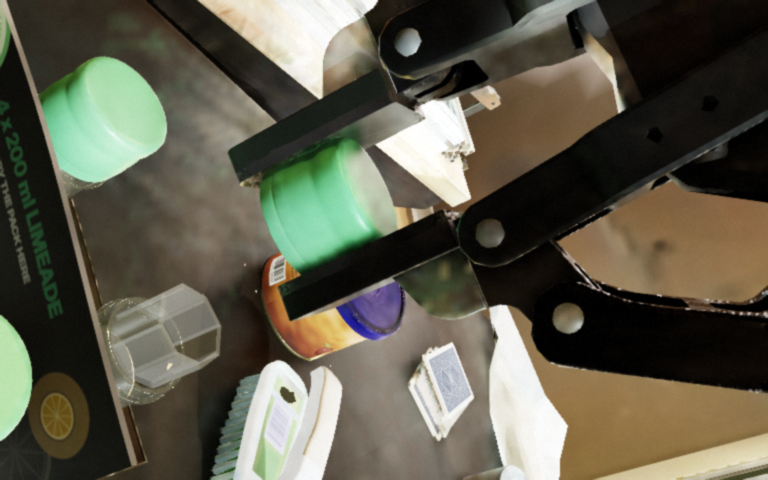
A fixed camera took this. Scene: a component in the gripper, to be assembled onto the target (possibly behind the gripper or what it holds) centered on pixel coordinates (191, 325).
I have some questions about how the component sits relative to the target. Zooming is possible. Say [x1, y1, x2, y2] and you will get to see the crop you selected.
[60, 100, 420, 460]
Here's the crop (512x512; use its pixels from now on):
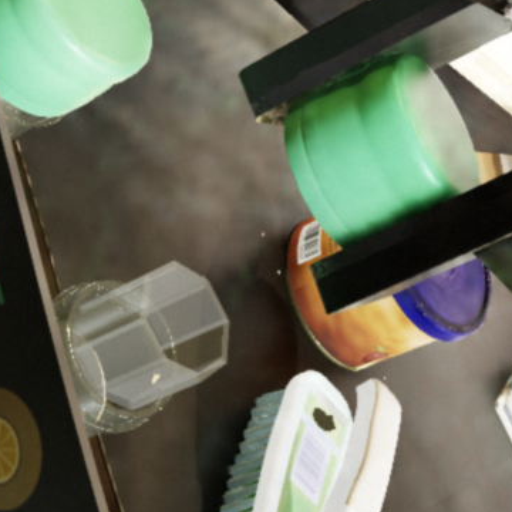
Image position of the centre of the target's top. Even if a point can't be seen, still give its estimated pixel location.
(187, 320)
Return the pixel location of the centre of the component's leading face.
(334, 178)
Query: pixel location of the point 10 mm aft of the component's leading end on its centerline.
(391, 151)
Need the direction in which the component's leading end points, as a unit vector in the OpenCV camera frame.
[-0.87, 0.38, 0.30]
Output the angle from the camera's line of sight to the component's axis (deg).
66
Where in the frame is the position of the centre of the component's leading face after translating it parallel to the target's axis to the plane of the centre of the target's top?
(164, 260)
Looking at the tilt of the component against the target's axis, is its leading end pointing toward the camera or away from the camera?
Toward
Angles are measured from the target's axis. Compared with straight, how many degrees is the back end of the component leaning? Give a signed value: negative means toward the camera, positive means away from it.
+4°
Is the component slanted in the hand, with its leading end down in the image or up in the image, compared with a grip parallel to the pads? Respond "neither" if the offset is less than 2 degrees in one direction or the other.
neither
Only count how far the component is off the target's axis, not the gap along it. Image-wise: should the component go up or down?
Down
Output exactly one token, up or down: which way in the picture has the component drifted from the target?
up
